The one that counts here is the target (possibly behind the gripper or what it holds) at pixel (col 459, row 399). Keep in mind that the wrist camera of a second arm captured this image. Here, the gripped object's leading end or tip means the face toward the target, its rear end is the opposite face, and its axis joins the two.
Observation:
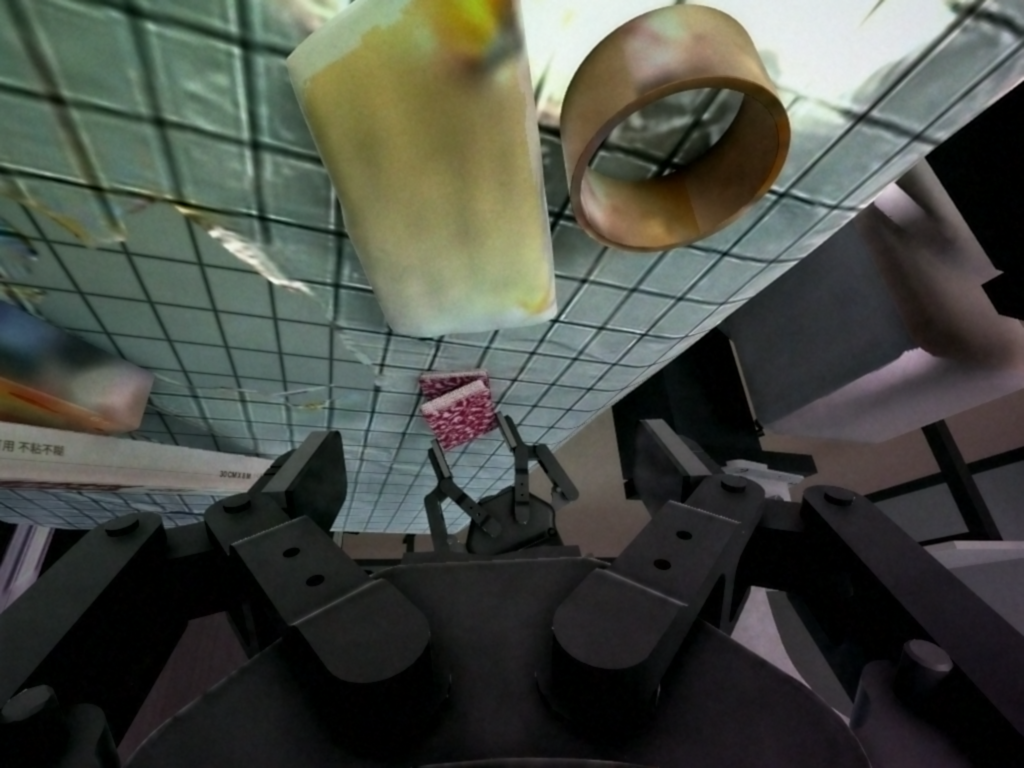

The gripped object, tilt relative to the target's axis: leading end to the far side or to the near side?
far side
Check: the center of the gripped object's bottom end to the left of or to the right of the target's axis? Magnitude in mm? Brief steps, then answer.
Leading end at (459, 413), target at (459, 399)
Gap along the axis ≈ 14.1 mm
Pushed straight on, it lands at (459, 399)
Its miss has a component of 0.4 px right
Scale that way ≈ 1.09 px/mm
Offset = 0.4 / 1.09 = 0.4 mm
Final answer: 0.4 mm right
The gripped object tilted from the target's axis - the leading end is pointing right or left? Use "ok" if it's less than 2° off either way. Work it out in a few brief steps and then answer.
Leading end at (459, 413)
10 mm back along its center line: (463, 422)
If it were straight, that would be at (459, 423)
The difference has a component of 4.0 px right
At about 1.11 px/mm, that's 4.0 / 1.11 = 3.6 mm
Its rear end leans asin(3.6 / 10) = 21° that way, so its leading end points left
Final answer: left
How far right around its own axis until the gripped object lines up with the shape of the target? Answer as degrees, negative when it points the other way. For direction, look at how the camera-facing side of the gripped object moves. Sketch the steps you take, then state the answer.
Across its leading end, its midline runs from (430, 426) to (488, 400)
Matched to the target, that would run from (429, 426) to (488, 401)
So it's rolled about 2° left
Final answer: 2
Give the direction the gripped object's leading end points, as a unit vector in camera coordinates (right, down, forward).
[-0.41, -0.79, 0.45]
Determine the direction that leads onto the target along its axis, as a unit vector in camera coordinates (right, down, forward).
[-0.05, -0.88, 0.46]
